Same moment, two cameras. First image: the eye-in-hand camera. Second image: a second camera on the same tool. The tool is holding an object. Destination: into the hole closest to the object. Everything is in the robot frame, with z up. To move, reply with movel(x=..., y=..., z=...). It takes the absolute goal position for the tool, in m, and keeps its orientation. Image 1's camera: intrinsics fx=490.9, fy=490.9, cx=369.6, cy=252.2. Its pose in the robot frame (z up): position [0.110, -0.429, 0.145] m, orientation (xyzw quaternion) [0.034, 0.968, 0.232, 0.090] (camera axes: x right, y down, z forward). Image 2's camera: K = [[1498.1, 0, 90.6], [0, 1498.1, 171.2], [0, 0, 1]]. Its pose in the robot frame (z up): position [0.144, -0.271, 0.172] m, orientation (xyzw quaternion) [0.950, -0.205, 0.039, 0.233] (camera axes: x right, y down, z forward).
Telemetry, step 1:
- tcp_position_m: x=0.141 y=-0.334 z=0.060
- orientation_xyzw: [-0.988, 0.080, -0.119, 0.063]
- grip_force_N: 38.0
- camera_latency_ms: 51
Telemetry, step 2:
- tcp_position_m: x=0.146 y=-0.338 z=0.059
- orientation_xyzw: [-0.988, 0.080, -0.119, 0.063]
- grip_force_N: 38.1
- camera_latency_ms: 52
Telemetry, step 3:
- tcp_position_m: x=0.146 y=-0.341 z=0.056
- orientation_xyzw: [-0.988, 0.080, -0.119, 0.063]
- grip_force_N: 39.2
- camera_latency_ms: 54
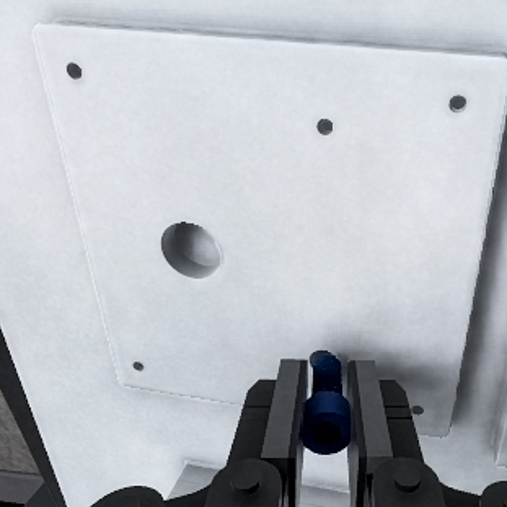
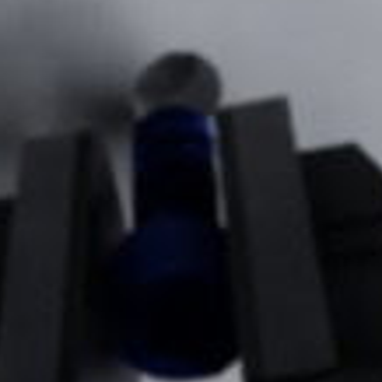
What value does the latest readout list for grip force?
39.2 N
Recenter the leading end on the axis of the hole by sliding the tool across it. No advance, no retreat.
movel(x=0.148, y=-0.339, z=0.056)
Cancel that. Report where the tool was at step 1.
x=0.141 y=-0.334 z=0.060
